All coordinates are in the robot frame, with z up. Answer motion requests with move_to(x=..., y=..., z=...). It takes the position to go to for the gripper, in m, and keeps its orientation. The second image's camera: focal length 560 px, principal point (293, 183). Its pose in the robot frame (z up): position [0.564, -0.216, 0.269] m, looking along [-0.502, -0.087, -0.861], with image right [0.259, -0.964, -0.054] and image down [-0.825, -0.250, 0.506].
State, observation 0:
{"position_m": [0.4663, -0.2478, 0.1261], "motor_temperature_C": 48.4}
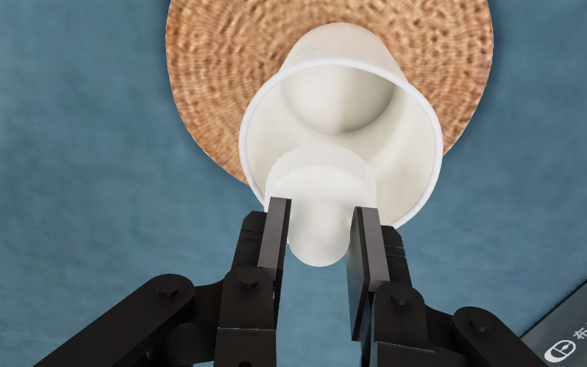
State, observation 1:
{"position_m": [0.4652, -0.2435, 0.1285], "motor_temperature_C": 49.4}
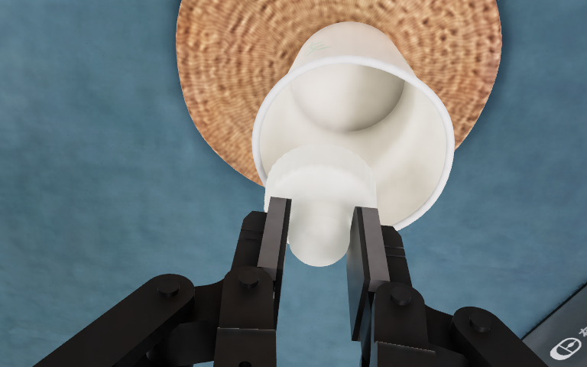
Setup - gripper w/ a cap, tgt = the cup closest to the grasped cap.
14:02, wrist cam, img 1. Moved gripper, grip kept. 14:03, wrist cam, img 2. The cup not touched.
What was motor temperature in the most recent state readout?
49.4 C
